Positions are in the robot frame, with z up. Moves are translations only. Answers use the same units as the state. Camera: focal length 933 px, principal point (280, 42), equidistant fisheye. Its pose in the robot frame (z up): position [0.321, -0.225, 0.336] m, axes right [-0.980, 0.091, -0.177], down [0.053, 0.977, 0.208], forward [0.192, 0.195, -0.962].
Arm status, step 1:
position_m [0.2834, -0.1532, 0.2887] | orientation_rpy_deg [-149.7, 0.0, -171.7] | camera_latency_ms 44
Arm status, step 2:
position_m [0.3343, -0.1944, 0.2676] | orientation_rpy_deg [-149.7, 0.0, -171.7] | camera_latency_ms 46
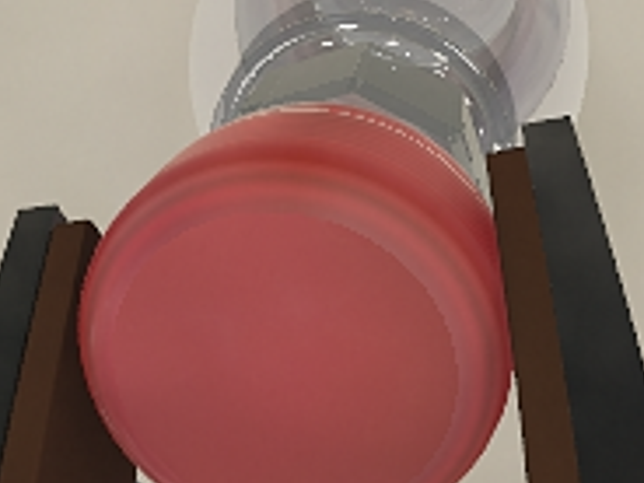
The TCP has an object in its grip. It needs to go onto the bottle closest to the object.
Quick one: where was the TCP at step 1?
[0.2834, -0.1532, 0.2887]
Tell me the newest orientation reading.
[-149.7, 0.0, -171.7]
